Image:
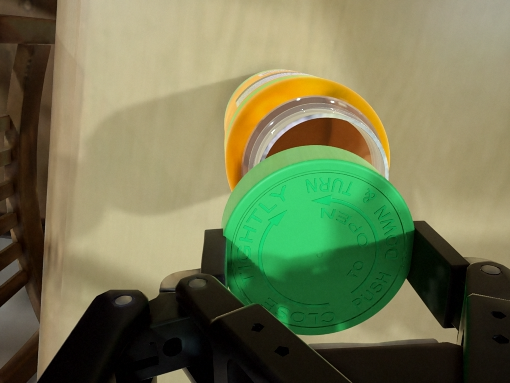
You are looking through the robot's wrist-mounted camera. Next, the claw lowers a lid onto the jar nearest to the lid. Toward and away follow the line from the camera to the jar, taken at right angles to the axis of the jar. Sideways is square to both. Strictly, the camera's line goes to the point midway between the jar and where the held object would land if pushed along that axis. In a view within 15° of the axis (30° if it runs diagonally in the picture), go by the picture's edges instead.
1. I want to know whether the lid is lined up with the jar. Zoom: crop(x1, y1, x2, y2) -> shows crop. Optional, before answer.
crop(130, 40, 440, 350)
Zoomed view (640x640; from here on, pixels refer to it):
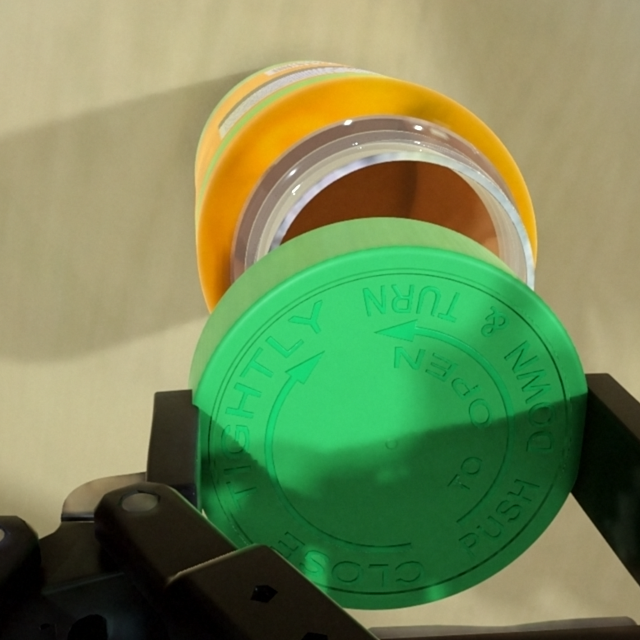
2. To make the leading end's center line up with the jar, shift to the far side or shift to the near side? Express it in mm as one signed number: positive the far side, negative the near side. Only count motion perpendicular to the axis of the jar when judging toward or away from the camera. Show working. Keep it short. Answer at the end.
Leading end at [371, 397], jar at [399, 291]
Gap along the axis ≈ 33.7 mm
Pushed straight on, it lands at [345, 338]
Its miss has a component of 14.3 px to the far side
Scale that way ≈ 4.19 px/mm
Offset = 14.3 / 4.19 = 3.4 mm
Answer: -3.4
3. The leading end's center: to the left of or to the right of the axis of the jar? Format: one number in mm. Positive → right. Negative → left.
-15.6
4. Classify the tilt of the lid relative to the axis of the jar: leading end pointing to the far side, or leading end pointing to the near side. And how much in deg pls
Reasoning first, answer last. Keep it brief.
Leading end at [371, 397]
10 mm back along its center line: [381, 420]
If it were straight, that would be at [381, 419]
The difference has a component of 1.6 px to the far side
At about 5.05 px/mm, that's 1.6 / 5.05 = 0.3 mm
Its rear end leans asin(0.3 / 10) = 2° that way, so its leading end points to the near side
Answer: 2 deg to the near side
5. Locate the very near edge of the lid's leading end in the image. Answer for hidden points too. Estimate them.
[280, 245]
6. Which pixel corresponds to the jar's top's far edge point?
[460, 401]
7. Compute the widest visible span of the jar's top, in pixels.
279
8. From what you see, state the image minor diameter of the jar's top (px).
261
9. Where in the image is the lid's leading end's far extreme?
[452, 531]
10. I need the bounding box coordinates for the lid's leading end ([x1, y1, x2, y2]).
[187, 217, 552, 554]
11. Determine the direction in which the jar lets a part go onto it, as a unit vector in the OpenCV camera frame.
[-0.06, -0.30, 0.95]
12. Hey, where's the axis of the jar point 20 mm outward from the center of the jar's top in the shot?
[419, 319]
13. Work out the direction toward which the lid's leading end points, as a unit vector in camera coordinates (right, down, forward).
[-0.06, -0.33, 0.94]
